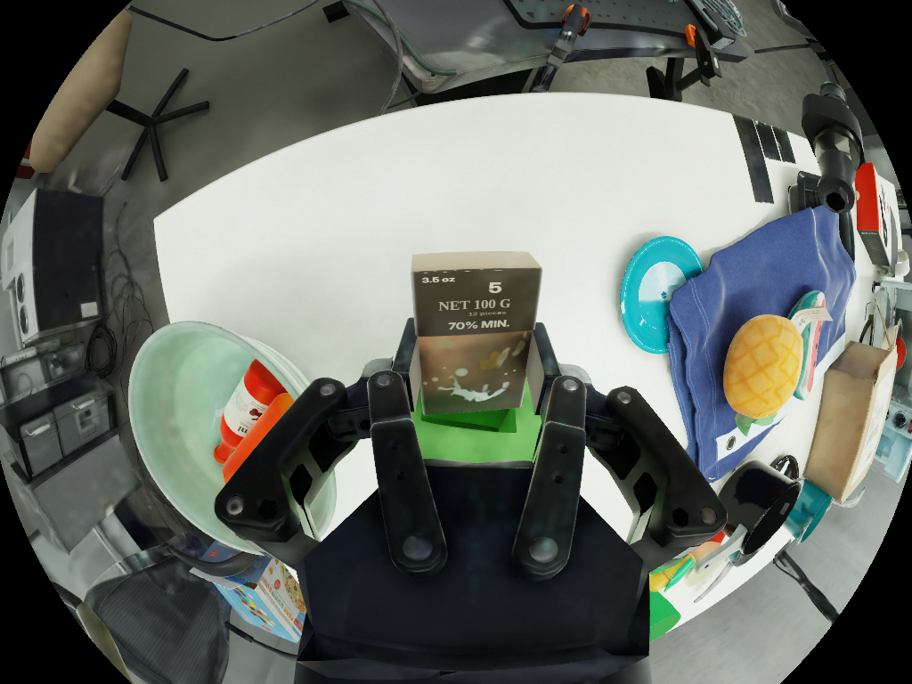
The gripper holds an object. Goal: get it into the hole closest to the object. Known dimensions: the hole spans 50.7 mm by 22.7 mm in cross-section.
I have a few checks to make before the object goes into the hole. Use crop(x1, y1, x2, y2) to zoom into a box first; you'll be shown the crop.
crop(330, 200, 580, 450)
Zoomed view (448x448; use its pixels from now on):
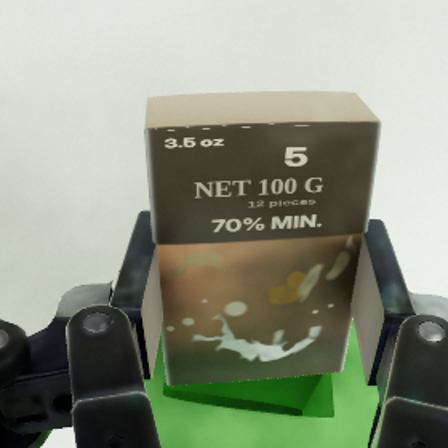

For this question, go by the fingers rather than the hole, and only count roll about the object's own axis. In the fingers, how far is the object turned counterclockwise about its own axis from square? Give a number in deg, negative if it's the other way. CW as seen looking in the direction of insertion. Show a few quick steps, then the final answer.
Across its leading end, its midline runs from (165, 361) to (335, 348)
Square in the fingers, that would run from (166, 352) to (337, 356)
So it's rolled about 8° counterclockwise
Answer: +8

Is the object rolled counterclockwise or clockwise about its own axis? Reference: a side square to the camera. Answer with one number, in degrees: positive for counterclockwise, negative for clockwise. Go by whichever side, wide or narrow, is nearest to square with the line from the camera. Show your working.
Across its leading end, its midline runs from (165, 361) to (335, 348)
Square to the camera, that would run from (166, 351) to (337, 357)
So it's rolled about 9° counterclockwise
Answer: +9

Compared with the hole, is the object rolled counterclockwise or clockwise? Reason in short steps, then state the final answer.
Across its leading end, its midline runs from (165, 361) to (335, 348)
Matched to the hole, that would run from (166, 353) to (337, 355)
So it's rolled about 8° counterclockwise
Answer: Counterclockwise

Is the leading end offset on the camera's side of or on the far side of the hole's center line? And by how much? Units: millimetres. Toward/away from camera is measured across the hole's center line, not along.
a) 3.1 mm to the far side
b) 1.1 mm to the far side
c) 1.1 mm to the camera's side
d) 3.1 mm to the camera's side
b

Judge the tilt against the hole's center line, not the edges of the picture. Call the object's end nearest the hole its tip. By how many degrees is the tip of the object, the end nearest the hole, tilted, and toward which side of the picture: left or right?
13° to the right

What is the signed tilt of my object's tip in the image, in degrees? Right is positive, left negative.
13°

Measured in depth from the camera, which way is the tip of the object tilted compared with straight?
Toward the camera

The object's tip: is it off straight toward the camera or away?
Toward, by 5°.

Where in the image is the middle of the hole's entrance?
(251, 377)

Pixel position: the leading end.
(251, 355)

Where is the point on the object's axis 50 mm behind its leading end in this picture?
(257, 202)

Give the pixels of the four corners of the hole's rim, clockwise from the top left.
(170, 334), (330, 358), (334, 420), (161, 398)

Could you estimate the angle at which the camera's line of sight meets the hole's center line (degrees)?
36°

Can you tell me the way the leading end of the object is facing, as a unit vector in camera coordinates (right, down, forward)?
[0.00, 0.82, 0.58]

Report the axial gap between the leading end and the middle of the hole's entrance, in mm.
8.9 mm

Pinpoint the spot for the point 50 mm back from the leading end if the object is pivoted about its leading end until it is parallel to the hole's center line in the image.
(301, 226)

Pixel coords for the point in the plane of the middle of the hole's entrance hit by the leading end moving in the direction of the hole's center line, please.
(245, 372)

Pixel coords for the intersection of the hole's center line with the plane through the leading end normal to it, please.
(258, 361)
